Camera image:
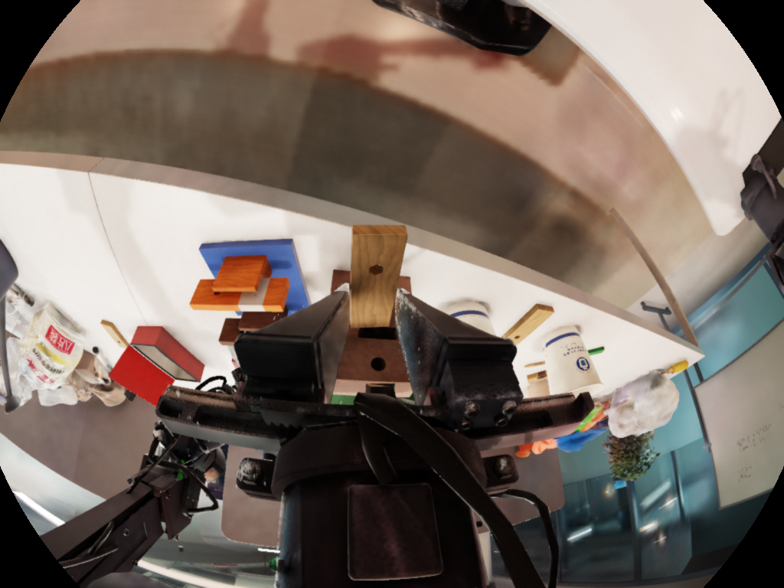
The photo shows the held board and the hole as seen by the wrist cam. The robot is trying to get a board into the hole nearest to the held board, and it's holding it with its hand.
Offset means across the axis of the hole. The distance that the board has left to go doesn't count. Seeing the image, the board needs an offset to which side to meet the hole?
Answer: The right
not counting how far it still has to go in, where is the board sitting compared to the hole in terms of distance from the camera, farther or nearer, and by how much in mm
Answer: nearer, 2.7 mm
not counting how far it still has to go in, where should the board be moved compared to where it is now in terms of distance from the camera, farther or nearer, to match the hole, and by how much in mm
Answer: farther, 2.7 mm
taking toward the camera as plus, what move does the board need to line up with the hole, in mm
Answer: -2.7 mm
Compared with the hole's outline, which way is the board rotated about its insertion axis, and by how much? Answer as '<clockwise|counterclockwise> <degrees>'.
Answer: counterclockwise 5
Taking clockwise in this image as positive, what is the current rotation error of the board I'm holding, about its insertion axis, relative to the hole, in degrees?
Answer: -5°
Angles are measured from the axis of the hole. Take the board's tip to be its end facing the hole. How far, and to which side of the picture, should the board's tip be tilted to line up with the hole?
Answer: 4° to the left
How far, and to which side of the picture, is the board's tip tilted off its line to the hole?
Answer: 4° to the right
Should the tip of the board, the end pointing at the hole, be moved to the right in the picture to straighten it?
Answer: No
